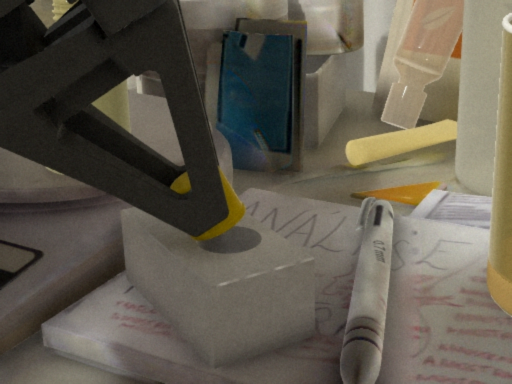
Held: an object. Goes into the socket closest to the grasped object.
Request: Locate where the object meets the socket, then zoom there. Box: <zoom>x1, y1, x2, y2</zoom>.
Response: <zoom>170, 160, 310, 300</zoom>
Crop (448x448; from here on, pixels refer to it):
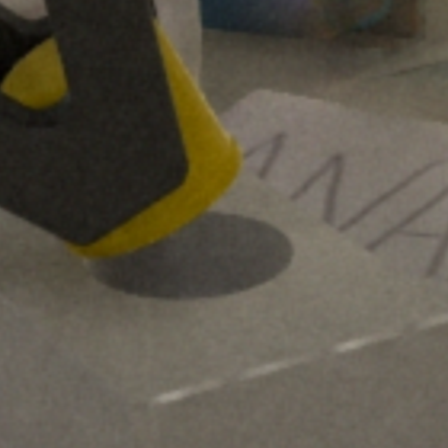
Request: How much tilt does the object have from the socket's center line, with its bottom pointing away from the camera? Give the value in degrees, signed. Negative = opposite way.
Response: 1
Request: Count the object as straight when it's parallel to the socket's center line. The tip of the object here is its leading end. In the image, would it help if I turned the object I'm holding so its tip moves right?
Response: No
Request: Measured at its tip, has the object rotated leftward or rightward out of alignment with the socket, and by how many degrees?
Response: Rightward, 24°
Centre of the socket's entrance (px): [188, 254]
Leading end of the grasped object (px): [154, 198]
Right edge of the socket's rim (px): [293, 249]
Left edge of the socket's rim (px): [83, 259]
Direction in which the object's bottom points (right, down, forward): [0.44, 0.82, 0.37]
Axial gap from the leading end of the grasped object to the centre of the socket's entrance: 7.2 mm
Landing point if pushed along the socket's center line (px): [157, 258]
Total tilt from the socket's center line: 24°
